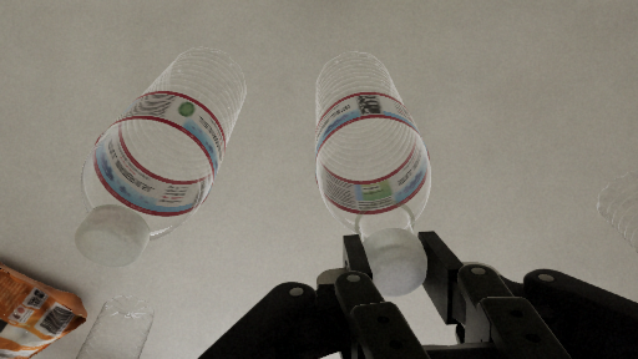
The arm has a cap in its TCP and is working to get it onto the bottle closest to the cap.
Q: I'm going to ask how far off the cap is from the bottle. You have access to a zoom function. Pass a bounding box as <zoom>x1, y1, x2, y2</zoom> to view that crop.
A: <zoom>330, 180, 460, 310</zoom>
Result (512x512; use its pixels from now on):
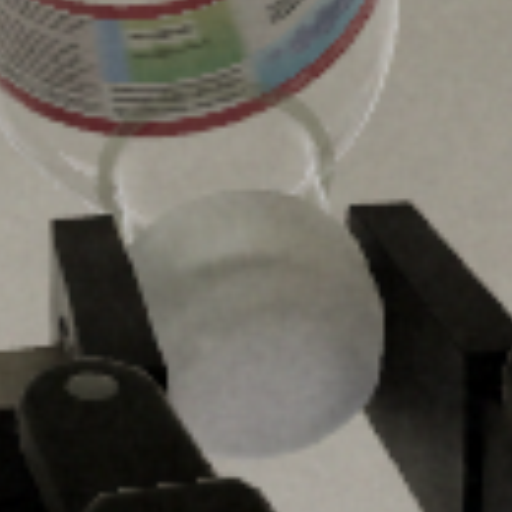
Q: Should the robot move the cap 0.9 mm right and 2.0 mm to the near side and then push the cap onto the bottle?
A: No. Tilt the cap's back end 3 degrees left and 8 degrees to the far side, pivoting on its leading end. Then make that move, and slide it straight on.
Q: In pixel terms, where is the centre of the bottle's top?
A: (229, 236)
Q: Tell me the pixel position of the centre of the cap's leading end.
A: (235, 296)
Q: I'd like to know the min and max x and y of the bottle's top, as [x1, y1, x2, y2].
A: [128, 159, 331, 307]
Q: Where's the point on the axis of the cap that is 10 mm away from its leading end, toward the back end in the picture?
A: (255, 355)
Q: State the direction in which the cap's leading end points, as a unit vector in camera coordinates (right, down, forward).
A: [-0.04, -0.44, 0.90]
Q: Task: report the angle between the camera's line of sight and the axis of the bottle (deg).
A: 44 degrees
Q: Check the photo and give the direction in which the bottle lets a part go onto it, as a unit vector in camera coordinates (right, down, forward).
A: [-0.02, -0.56, 0.83]
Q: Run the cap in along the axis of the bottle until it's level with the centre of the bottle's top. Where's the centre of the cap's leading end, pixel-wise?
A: (224, 250)
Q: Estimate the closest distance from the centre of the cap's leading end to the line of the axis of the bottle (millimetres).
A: 2.2 mm
